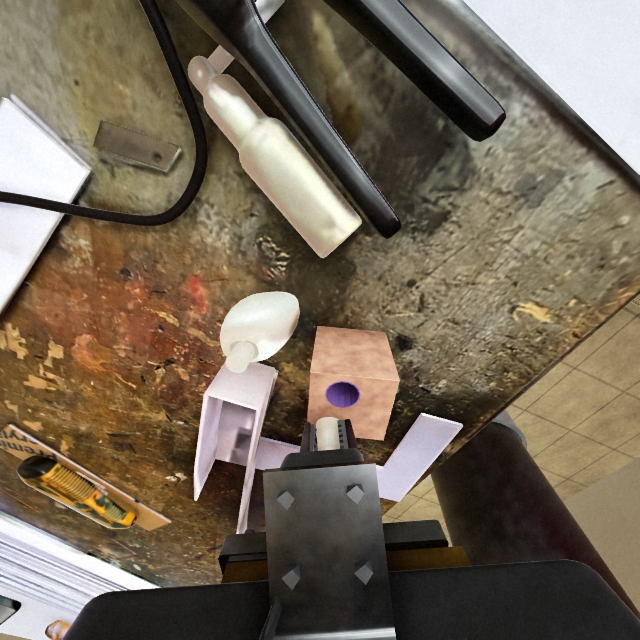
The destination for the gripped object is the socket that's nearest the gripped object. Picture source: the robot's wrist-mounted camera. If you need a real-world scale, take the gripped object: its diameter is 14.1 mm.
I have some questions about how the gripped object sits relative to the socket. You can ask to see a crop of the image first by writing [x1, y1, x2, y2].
[280, 350, 400, 470]
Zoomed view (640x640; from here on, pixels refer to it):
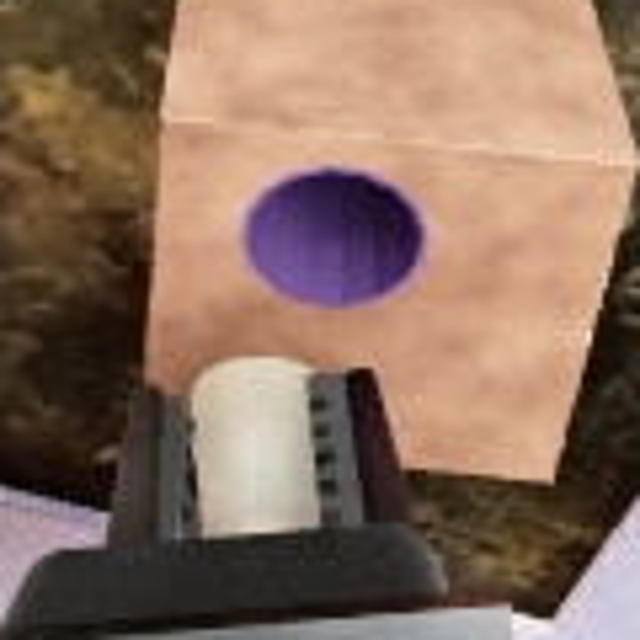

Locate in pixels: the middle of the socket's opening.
(334,239)

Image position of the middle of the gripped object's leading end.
(257,389)

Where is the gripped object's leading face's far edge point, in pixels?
(256,421)

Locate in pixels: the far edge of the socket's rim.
(332,303)

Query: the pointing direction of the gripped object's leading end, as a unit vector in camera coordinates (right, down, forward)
[-0.03, -0.66, 0.75]

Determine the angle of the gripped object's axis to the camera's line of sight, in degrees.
62.6°

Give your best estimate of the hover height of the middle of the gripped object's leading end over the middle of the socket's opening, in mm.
11.4 mm

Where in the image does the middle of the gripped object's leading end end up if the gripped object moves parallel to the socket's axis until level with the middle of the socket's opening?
(261,310)

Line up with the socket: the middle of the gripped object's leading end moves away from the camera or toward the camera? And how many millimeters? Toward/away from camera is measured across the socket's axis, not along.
Toward, 11.4 mm

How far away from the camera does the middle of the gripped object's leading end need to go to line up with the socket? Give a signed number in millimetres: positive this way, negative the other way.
-11.4

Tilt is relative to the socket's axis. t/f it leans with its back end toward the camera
false
